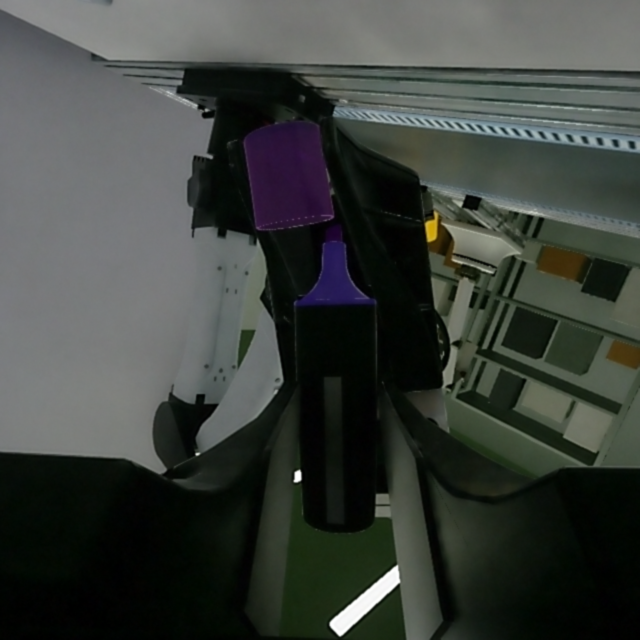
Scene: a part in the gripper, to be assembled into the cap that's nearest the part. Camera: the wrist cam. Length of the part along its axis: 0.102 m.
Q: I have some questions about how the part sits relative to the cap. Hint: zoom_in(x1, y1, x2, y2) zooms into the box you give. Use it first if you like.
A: zoom_in(210, 100, 440, 330)
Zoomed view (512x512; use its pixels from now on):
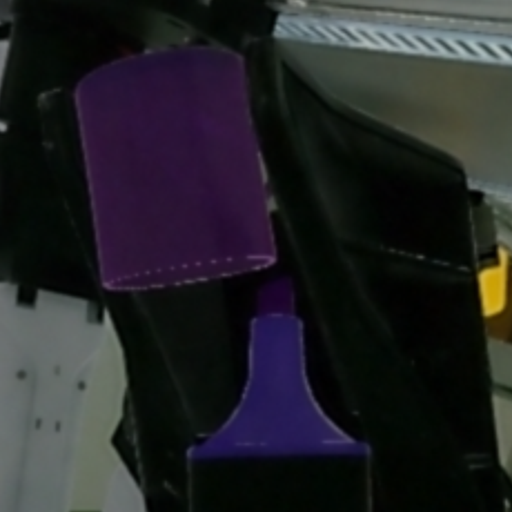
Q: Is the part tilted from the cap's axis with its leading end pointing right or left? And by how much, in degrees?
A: 7.4 deg right
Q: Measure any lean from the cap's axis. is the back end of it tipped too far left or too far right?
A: left
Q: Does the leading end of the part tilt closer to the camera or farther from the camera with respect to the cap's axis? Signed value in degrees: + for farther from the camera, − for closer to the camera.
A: 5.2
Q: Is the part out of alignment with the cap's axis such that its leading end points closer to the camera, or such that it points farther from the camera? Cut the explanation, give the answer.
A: Farther
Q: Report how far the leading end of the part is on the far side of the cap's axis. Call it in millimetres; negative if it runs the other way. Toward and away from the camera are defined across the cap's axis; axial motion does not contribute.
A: -0.9
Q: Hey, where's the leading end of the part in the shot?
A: [276, 276]
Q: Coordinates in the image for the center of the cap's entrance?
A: [189, 273]
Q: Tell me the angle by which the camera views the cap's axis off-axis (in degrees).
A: 81.2
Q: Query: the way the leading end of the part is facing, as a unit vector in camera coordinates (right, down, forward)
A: [-0.02, -1.00, 0.02]
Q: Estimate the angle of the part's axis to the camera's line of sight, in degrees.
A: 76.7
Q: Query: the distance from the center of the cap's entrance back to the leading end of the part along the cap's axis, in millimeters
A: 2.5
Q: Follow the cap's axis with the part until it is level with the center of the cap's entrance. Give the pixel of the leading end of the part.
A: [273, 260]
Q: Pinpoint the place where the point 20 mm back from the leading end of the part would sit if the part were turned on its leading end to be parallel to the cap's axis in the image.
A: [294, 407]
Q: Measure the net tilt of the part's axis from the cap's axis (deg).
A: 9.0
